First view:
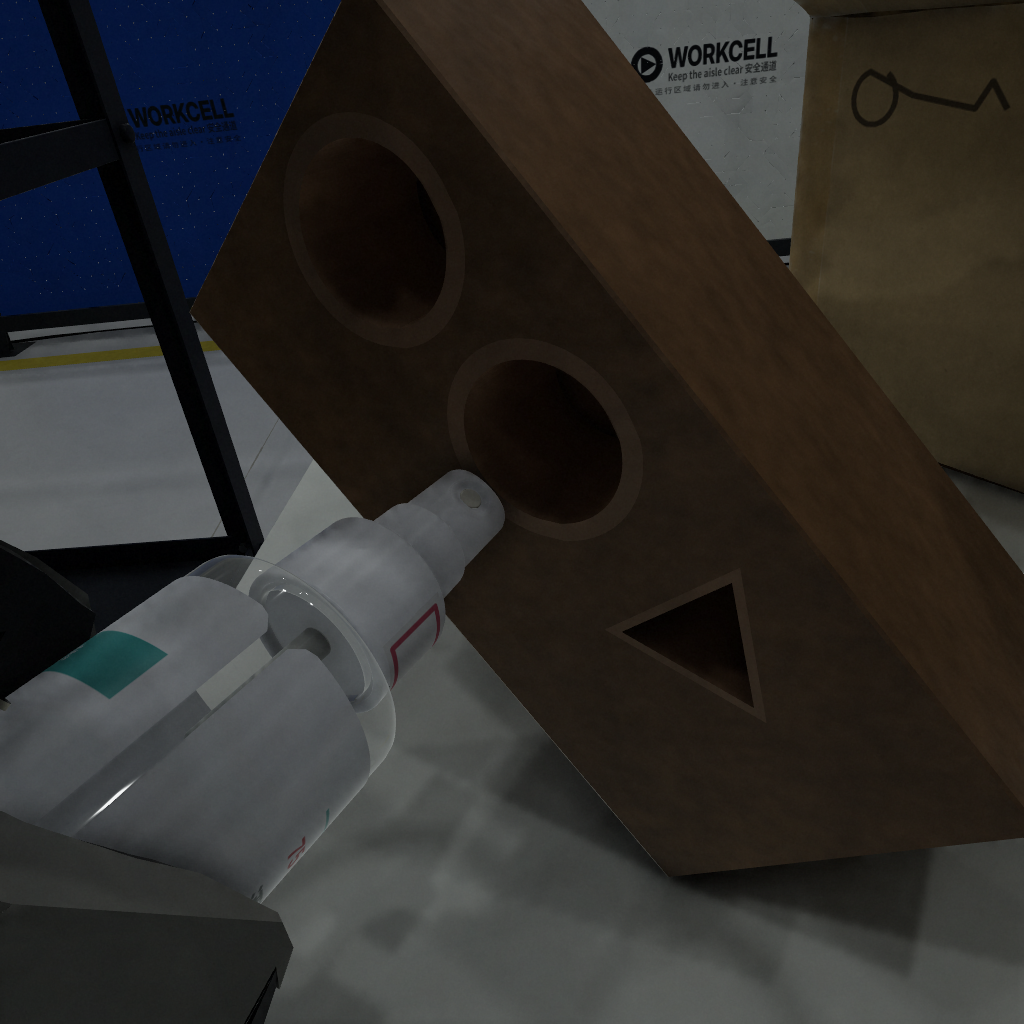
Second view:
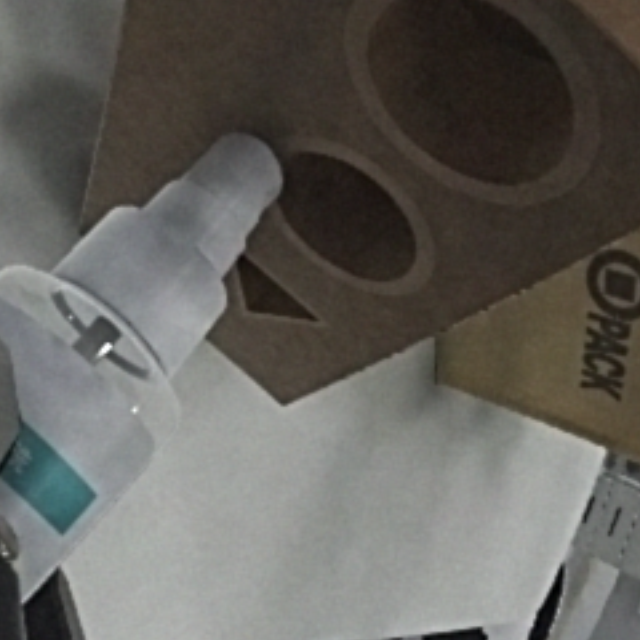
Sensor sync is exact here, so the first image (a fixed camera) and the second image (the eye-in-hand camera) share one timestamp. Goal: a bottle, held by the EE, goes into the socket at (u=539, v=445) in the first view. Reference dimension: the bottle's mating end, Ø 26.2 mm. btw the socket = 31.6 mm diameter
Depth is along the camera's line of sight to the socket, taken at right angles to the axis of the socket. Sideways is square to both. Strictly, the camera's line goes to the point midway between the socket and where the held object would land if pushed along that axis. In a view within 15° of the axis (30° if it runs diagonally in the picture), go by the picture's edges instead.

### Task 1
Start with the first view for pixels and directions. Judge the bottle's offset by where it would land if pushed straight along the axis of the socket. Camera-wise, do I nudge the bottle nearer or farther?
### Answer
nearer
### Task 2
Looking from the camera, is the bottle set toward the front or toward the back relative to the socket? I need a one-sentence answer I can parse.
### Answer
It is set toward the back.
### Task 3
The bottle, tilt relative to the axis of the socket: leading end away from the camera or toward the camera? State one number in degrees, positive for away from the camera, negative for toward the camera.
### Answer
-0.8
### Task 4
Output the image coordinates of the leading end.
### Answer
[474, 501]
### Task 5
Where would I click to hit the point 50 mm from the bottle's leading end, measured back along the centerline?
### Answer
[286, 669]
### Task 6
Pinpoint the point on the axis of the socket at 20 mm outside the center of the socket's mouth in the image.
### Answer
[476, 501]
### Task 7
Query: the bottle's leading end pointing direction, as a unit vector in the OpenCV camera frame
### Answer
[0.52, -0.50, 0.69]
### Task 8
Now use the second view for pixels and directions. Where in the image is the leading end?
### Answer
[253, 161]
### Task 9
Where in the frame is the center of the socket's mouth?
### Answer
[342, 219]
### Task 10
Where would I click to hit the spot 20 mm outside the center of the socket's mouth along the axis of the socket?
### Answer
[287, 294]
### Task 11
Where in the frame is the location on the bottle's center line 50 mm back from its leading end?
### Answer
[83, 355]
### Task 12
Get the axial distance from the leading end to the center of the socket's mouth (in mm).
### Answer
2 mm
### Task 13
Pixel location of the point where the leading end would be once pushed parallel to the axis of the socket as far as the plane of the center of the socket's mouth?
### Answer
[259, 153]
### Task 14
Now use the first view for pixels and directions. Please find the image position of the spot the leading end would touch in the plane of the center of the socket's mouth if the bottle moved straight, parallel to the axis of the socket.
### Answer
[480, 495]
